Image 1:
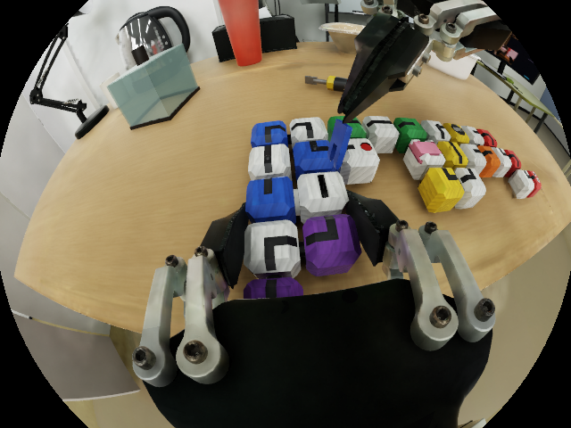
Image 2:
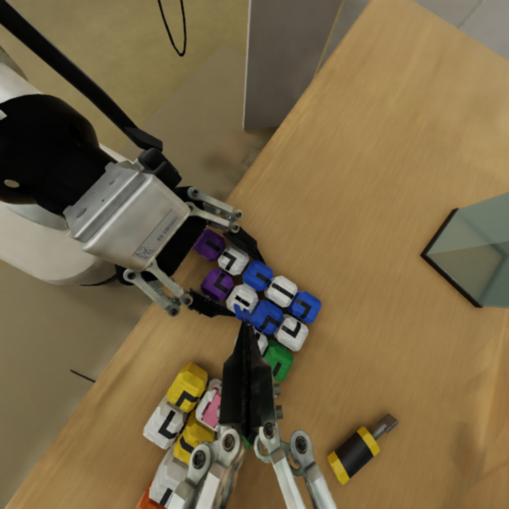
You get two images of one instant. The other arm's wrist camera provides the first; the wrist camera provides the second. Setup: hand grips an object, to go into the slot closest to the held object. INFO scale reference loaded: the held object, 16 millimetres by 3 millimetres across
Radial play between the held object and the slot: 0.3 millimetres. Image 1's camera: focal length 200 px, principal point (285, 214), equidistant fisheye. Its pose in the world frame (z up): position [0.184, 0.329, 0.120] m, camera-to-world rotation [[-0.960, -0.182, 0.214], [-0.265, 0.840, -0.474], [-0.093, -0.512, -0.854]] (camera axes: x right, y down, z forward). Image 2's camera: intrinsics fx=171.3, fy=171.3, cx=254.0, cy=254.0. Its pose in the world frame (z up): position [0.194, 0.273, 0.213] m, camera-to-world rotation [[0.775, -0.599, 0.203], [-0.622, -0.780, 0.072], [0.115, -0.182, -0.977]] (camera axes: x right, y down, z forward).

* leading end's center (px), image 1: (332, 164)
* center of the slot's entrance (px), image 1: (322, 185)
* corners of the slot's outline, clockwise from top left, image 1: (317, 174), (323, 174), (328, 196), (322, 197)
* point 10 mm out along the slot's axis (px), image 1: (323, 173)
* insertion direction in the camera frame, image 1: [0.09, 0.51, 0.85]
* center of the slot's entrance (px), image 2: (242, 301)
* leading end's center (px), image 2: (240, 306)
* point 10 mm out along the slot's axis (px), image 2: (242, 302)
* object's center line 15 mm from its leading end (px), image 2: (243, 315)
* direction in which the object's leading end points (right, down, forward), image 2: [-0.25, -0.23, 0.94]
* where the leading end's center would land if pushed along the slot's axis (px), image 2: (240, 304)
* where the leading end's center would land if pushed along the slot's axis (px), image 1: (330, 184)
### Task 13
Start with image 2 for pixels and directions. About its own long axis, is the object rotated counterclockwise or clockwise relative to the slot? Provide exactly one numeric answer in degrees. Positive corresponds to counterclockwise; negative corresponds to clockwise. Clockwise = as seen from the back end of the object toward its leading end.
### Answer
0.9
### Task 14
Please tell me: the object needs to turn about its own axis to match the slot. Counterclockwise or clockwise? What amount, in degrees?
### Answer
0.9° clockwise
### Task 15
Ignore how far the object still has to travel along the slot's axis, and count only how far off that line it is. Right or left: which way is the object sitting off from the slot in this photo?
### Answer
left
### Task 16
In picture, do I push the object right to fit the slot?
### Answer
Yes
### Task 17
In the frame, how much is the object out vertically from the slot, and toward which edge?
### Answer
3.5 mm, toward the bottom edge
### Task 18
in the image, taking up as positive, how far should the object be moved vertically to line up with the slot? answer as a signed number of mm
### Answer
+3.5 mm
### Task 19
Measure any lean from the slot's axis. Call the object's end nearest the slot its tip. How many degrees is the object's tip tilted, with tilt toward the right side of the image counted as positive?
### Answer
-8.4°
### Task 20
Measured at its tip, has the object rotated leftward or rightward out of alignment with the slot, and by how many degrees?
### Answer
Leftward, 8.4°
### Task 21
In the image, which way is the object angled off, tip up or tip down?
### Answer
Tip up
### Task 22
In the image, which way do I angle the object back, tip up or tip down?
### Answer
Tip down
